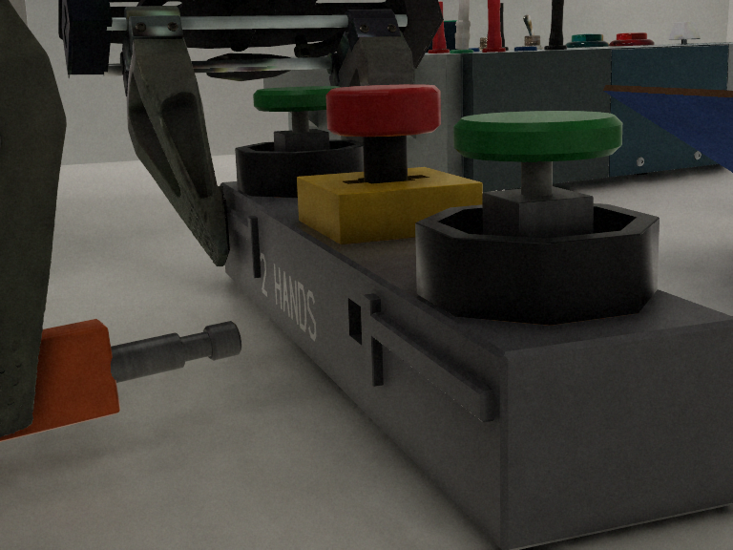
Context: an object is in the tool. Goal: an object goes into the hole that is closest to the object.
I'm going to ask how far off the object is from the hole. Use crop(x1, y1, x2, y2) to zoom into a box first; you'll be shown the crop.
crop(10, 140, 420, 550)
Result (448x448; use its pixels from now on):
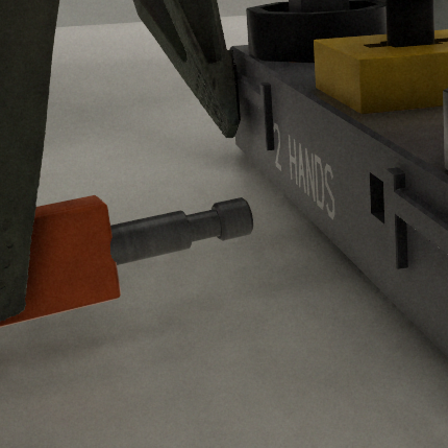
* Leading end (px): [247, 215]
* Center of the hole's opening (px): [377, 197]
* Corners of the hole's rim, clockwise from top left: [369, 171], [383, 181], [385, 224], [371, 213]
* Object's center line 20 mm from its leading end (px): [153, 236]
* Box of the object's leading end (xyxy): [240, 196, 254, 234]
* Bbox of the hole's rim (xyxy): [369, 171, 385, 224]
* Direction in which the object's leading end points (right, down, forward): [0.89, -0.18, 0.42]
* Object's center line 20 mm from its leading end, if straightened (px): [150, 228]
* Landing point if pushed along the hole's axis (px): [377, 198]
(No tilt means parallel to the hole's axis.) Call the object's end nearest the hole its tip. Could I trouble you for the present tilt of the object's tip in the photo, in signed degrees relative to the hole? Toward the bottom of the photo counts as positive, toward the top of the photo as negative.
-5°
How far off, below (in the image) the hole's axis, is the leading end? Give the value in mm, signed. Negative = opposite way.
0.1
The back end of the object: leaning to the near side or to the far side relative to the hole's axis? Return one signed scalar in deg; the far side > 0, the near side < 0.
-7
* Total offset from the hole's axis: 0.4 mm
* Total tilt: 8°
